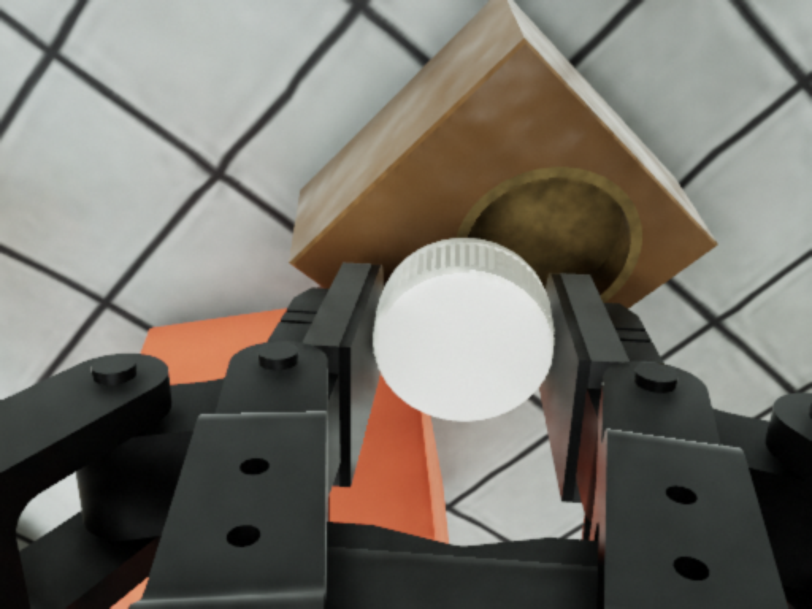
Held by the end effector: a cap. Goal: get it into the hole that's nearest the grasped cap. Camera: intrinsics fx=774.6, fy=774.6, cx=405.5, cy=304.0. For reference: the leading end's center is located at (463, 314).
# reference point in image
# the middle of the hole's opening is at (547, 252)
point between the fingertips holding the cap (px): (461, 334)
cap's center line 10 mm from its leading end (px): (463, 343)
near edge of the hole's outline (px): (533, 180)
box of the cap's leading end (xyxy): [379, 236, 548, 385]
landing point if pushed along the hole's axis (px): (456, 269)
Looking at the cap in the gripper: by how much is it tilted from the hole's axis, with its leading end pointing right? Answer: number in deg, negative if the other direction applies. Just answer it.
3
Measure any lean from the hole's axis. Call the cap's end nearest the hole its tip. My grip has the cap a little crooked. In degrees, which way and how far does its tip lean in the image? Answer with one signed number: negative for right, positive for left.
-3°
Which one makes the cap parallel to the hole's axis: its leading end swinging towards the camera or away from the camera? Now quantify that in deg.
towards, 11 degrees
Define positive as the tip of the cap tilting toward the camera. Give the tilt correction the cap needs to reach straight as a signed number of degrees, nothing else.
11
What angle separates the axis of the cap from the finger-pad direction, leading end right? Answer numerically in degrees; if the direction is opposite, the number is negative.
0
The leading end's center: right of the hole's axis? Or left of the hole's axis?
left
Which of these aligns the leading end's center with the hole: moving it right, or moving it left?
right
